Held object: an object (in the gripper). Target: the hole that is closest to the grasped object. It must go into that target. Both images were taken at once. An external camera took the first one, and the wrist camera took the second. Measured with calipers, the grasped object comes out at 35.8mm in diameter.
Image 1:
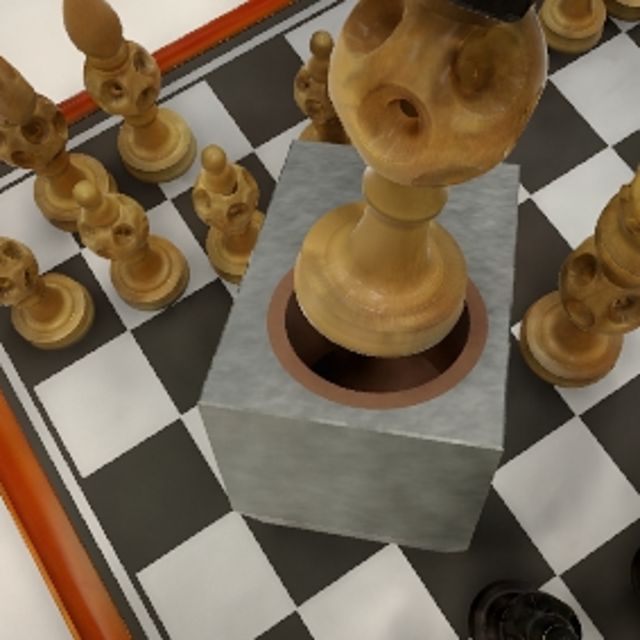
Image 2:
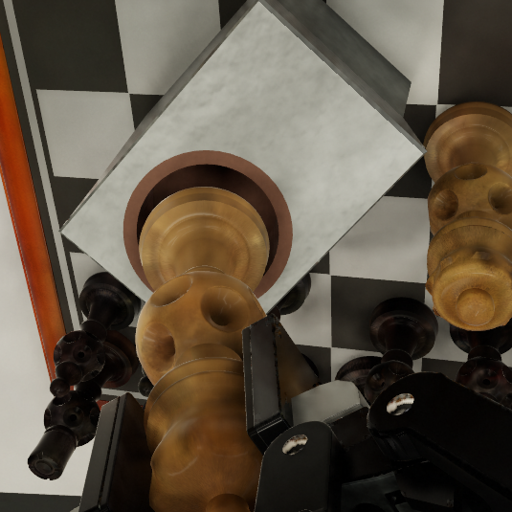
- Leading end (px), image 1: (378, 288)
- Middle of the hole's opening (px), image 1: (377, 316)
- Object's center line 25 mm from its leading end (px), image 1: (401, 204)
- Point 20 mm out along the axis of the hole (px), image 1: (380, 252)
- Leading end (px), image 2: (204, 244)
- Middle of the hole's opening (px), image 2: (207, 234)
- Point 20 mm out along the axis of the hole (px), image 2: (201, 256)
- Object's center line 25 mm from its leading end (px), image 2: (204, 286)
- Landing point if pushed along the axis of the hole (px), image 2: (206, 234)
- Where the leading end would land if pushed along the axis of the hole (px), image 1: (377, 316)

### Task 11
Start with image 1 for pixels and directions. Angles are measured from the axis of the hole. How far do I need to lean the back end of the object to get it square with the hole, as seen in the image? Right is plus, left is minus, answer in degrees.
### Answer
-8°

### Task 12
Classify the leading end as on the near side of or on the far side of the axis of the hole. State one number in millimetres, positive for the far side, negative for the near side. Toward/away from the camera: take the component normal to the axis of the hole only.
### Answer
0

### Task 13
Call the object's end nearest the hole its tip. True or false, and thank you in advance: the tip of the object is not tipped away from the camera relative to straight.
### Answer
False

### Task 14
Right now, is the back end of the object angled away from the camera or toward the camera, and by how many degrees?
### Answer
Toward the camera, 4 degrees

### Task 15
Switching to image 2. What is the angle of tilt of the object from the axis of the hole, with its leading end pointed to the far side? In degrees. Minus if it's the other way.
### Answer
-6

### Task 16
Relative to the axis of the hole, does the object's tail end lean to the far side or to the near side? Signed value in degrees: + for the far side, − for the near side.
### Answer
+6
